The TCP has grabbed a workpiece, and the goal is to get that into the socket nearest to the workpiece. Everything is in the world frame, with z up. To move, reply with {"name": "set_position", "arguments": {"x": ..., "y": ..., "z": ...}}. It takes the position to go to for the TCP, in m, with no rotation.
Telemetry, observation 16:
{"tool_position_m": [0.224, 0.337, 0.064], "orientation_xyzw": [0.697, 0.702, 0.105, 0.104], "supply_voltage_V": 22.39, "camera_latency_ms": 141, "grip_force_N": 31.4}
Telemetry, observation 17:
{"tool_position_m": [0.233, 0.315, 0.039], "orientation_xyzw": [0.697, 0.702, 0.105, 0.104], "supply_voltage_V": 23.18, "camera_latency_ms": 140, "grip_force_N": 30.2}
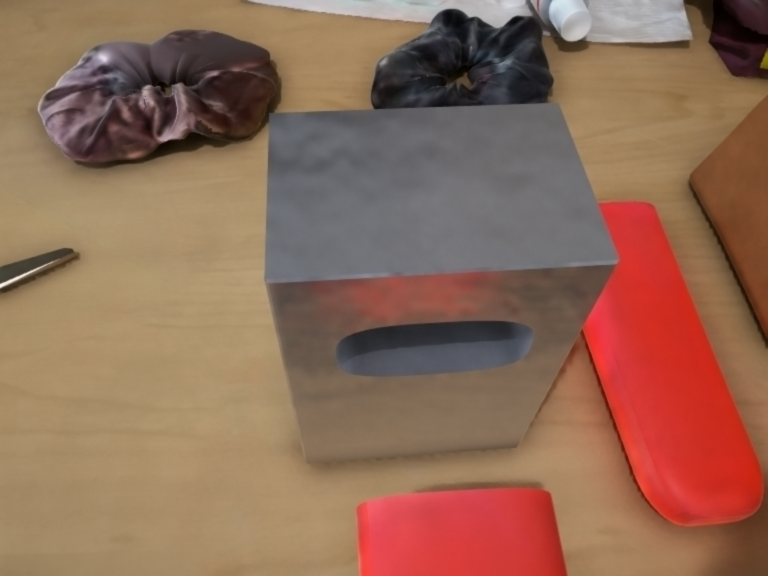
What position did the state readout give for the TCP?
[0.233, 0.315, 0.039]

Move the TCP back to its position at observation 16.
{"name": "set_position", "arguments": {"x": 0.224, "y": 0.337, "z": 0.064}}
